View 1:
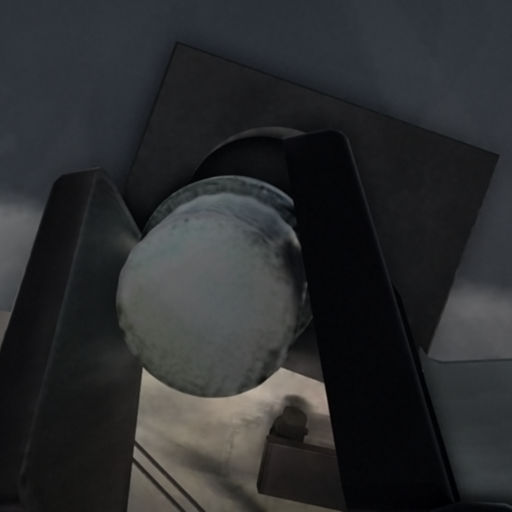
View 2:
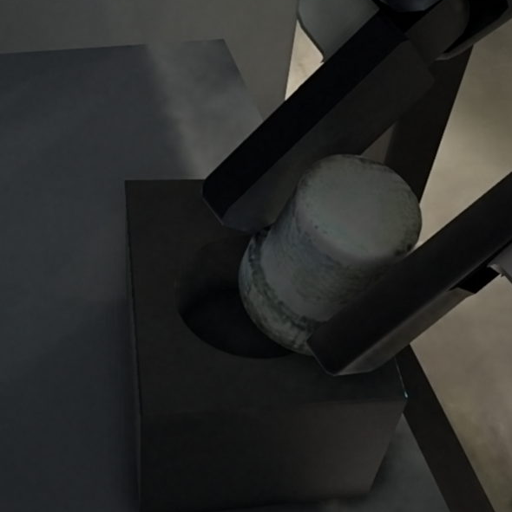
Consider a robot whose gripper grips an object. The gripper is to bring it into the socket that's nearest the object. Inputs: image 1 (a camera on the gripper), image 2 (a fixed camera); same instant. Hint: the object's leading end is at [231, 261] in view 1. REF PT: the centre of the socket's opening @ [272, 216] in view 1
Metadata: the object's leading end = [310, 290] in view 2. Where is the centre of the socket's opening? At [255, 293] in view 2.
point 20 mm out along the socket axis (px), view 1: [299, 224]
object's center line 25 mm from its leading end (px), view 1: [203, 309]
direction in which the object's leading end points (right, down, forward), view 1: [0.23, -0.06, 0.97]
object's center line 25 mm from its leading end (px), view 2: [363, 202]
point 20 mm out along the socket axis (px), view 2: [268, 211]
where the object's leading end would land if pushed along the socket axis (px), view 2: [306, 309]
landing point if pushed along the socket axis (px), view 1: [229, 257]
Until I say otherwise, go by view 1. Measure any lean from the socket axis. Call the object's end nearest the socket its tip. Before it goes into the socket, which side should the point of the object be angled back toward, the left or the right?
It should be angled back toward the left.
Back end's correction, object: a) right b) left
a
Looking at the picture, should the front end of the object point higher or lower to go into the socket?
lower
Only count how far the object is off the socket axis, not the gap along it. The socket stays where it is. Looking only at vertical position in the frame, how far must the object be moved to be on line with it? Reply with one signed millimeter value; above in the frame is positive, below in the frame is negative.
+6.4 mm
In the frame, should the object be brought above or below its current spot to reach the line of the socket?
Above
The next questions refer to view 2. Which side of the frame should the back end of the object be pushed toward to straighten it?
Left
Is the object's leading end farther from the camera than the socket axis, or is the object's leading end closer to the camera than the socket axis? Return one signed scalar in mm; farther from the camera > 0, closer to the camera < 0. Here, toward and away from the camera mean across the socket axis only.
-1.5
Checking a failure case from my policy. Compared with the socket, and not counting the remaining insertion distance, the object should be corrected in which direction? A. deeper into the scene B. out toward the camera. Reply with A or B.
A
